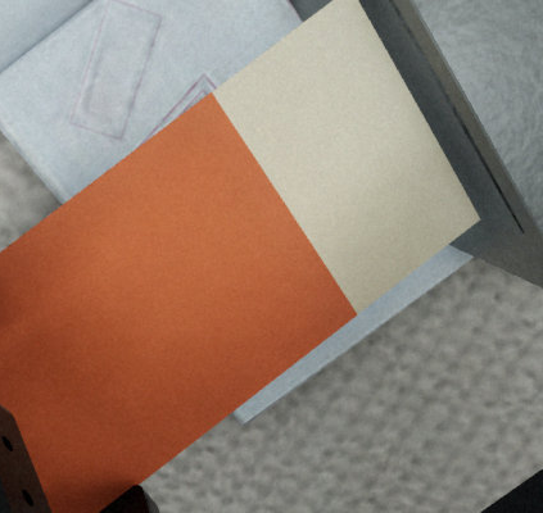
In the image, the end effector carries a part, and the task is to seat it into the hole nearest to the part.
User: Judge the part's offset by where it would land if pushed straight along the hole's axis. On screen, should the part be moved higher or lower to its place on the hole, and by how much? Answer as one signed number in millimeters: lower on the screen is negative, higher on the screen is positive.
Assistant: -8.0 mm
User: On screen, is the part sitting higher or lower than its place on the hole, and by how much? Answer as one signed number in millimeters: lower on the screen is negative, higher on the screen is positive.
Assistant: +8.0 mm
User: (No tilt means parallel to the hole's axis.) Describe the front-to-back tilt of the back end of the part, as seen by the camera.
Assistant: Leaning toward the camera
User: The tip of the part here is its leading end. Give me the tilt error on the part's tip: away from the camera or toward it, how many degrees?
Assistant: Away from the camera, 4.2°
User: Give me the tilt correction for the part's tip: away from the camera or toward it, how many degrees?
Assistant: Toward the camera, 4.2°
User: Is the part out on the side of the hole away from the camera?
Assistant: Yes
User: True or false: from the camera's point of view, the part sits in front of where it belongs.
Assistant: False
